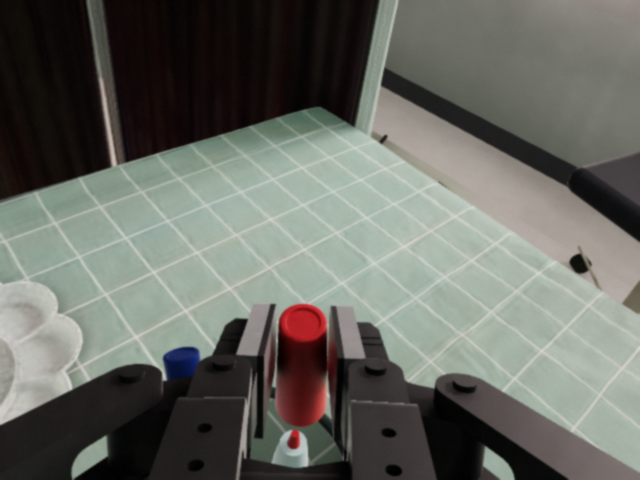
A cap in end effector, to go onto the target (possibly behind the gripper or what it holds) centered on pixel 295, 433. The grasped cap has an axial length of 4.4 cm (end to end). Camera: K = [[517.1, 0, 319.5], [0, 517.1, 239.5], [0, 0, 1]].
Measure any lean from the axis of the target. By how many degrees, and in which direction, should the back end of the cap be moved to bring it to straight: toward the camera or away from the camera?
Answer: 3°, away from the camera
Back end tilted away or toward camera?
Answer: toward
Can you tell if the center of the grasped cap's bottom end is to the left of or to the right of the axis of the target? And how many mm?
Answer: Right, 0.1 mm
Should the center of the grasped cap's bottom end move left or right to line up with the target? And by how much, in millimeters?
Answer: Left, 0.1 mm
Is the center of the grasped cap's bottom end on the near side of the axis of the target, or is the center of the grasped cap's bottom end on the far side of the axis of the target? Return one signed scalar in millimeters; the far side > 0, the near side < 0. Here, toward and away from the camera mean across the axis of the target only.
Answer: 0.0
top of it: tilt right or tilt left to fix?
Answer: right
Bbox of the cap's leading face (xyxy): [275, 379, 326, 427]
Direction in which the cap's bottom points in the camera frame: [-0.04, 0.72, 0.69]
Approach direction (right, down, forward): [-0.12, 0.74, 0.66]
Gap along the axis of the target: 21.1 mm
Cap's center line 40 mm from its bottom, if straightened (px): (314,327)
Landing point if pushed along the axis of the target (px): (295,433)
